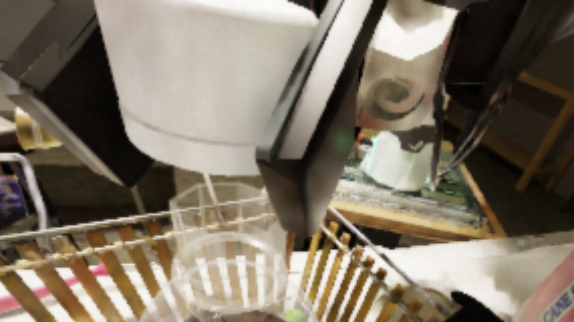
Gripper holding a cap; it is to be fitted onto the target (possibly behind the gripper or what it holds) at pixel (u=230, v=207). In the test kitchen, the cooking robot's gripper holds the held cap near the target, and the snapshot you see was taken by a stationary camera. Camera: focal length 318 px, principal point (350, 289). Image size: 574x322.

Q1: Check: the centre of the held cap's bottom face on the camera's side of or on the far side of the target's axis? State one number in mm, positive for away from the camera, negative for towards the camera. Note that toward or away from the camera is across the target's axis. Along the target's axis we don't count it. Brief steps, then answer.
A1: Leading end at (225, 134), target at (230, 207)
Gap along the axis ≈ 19.1 mm
Pushed straight on, it lands at (230, 224)
Its miss has a component of 16.5 px towards the camera
Scale that way ≈ 2.4 px/mm
Offset = 16.5 / 2.4 = 6.9 mm
So: -6.9

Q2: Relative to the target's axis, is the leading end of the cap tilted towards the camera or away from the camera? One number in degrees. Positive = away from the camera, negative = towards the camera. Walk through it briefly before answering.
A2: Leading end at (225, 134)
10 mm back along its center line: (220, 69)
If it were straight, that would be at (222, 70)
The difference has a component of 0.1 px towards the camera
At about 1.55 px/mm, that's 0.1 / 1.55 = 0.1 mm
Its top leans asin(0.1 / 10) = 1° that way, so its leading end points away from the camera
So: 1

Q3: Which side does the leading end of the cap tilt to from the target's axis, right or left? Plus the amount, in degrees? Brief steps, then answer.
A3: Leading end at (225, 134)
10 mm back along its center line: (220, 69)
If it were straight, that would be at (222, 70)
The difference has a component of 2.3 px left
At about 6.84 px/mm, that's 2.3 / 6.84 = 0.3 mm
Its top leans asin(0.3 / 10) = 2° that way, so its leading end points right
So: 2° right
